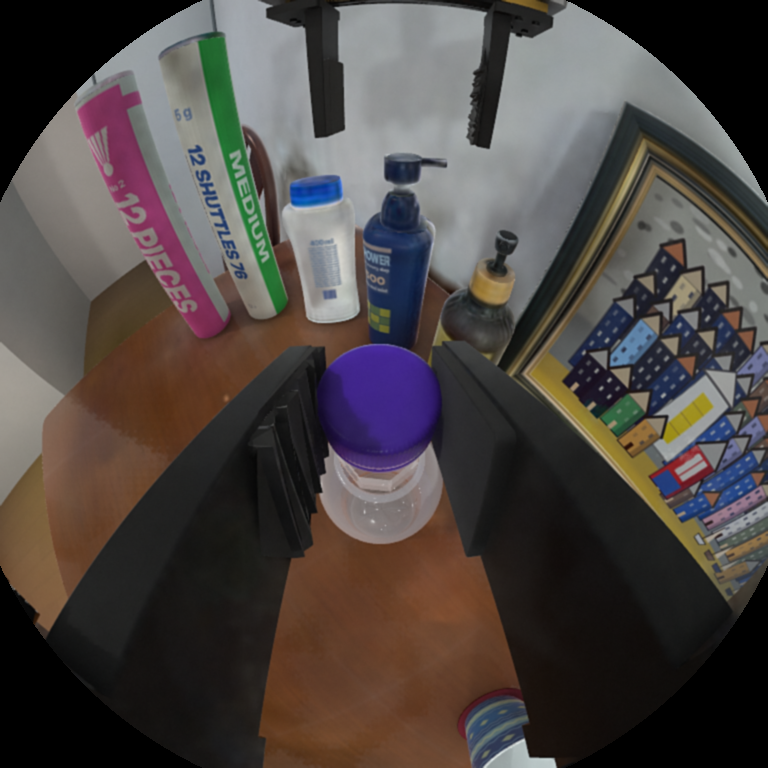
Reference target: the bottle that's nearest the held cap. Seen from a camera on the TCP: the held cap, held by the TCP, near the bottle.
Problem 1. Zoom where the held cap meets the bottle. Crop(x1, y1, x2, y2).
crop(260, 310, 470, 520)
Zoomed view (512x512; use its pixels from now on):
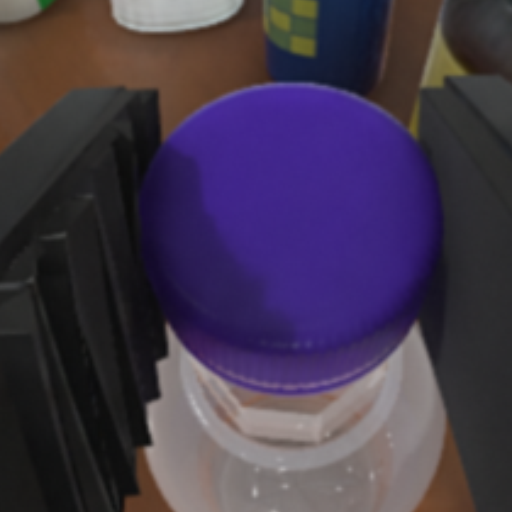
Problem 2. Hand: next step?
Swing the held cap's top 3 degrees nearer to the camera, pivoting on its leading end. Shift the held cap 5 mm nearer to the camera. Then guide it straight on.
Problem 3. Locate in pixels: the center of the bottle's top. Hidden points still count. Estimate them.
(289, 326)
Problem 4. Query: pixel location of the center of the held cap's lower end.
(291, 271)
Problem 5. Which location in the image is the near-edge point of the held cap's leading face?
(295, 398)
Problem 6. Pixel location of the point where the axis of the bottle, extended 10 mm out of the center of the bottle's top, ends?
(288, 298)
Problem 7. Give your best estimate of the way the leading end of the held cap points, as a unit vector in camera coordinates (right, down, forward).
[-0.01, 0.53, 0.85]
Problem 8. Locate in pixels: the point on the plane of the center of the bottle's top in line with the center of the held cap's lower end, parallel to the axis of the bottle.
(291, 286)
